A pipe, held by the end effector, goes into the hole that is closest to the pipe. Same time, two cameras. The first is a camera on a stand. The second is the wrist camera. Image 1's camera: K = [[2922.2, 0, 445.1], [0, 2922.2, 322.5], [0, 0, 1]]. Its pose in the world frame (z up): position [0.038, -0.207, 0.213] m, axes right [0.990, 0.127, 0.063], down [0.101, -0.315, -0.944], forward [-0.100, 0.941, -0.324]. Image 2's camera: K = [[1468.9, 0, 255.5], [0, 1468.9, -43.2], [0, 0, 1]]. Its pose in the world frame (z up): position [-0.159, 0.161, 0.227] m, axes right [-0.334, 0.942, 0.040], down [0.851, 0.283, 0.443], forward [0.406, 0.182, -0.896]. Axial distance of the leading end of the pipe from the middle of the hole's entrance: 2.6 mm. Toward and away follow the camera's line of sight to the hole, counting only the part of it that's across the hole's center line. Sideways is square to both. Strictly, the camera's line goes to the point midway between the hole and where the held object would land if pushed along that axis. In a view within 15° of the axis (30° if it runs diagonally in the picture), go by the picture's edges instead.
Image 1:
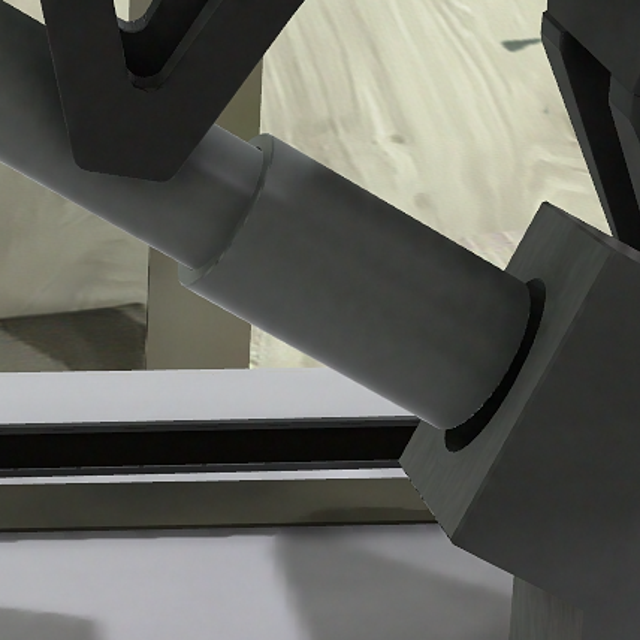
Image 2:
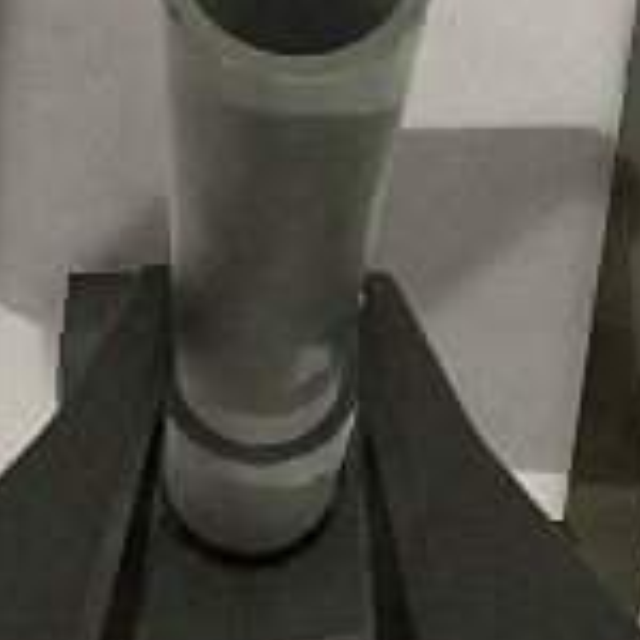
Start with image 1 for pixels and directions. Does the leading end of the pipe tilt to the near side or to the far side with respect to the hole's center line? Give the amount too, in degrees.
7 degrees to the far side

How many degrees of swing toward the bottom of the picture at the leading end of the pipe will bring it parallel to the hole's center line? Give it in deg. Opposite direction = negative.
-2
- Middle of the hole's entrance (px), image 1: (494, 364)
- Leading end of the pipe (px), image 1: (481, 355)
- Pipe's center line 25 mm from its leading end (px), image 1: (349, 280)
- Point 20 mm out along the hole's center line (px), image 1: (384, 306)
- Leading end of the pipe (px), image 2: (250, 461)
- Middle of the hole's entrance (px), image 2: (246, 464)
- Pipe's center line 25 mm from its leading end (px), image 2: (255, 413)
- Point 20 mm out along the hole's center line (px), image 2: (264, 420)
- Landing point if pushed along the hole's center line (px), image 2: (248, 466)
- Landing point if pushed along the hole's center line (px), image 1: (495, 362)

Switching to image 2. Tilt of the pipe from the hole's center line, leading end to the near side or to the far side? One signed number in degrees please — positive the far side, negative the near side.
5

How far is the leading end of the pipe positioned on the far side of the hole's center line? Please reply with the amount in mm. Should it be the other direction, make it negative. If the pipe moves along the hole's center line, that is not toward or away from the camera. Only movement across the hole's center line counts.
-0.2
